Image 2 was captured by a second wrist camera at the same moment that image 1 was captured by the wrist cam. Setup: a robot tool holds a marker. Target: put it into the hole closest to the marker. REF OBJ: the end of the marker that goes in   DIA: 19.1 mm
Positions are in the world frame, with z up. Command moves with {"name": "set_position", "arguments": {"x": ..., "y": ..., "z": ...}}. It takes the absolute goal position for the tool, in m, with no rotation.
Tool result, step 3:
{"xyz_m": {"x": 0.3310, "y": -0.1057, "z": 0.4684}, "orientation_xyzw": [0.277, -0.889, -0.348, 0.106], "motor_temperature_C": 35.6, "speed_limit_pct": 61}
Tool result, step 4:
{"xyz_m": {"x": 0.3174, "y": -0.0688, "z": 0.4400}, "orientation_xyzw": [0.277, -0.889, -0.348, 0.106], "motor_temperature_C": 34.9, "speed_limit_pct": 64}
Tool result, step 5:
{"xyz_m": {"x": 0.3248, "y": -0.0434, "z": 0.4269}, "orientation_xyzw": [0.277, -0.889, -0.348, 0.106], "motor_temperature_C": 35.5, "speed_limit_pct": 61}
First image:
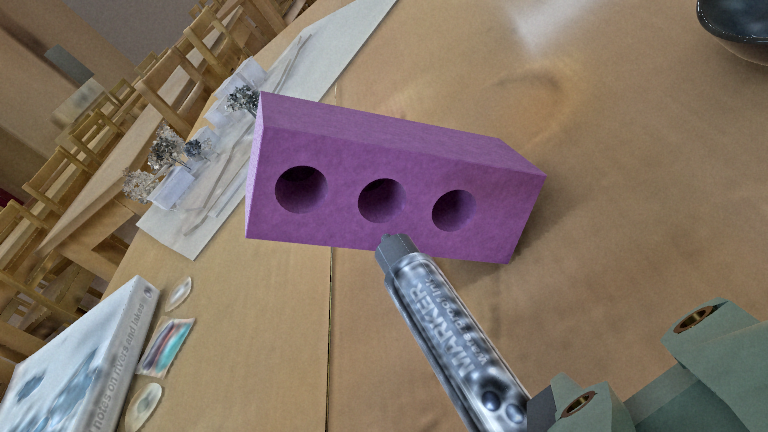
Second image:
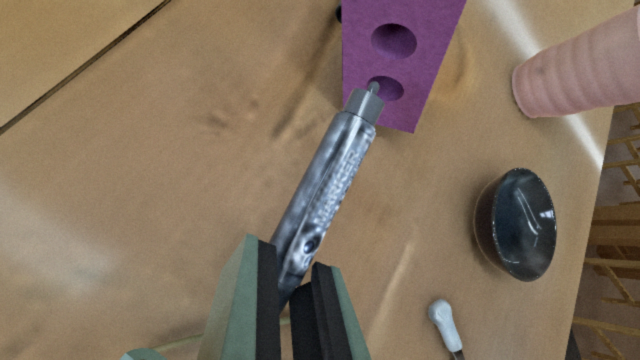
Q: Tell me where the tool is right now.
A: {"x": 0.3248, "y": -0.0434, "z": 0.4269}

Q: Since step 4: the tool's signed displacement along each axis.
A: {"x": 0.0074, "y": 0.0254, "z": -0.0131}
